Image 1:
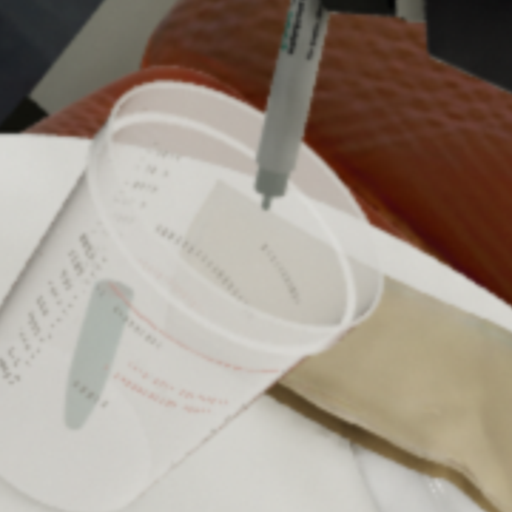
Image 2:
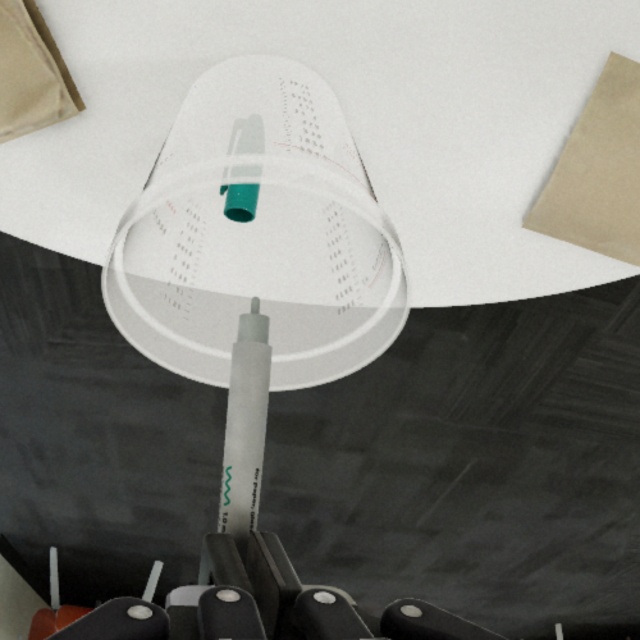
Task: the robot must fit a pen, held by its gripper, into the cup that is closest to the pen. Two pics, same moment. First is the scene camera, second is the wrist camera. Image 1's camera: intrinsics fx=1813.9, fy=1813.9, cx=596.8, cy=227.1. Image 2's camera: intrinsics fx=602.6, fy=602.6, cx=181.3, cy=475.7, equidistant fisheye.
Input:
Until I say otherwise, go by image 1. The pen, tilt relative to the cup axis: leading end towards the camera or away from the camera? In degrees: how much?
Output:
Towards, 1°
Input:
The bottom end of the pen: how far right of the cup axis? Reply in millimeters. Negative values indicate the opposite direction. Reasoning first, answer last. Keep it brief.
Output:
Leading end at (265, 210), cup at (252, 201)
Gap along the axis ≈ 0.4 mm
Pushed straight in, it lands at (264, 210)
Its miss has a component of 14.8 px right
Scale that way ≈ 3.49 px/mm
Offset = 14.8 / 3.49 = 4.2 mm
Answer: 4.2
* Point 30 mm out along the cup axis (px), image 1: (313, 132)
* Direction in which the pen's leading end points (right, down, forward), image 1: [-0.27, 0.87, 0.42]
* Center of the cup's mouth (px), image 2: (255, 305)
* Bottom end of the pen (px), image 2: (255, 296)
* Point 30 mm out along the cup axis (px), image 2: (252, 385)
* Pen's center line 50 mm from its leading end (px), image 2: (242, 464)
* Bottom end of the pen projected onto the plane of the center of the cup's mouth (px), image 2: (255, 295)
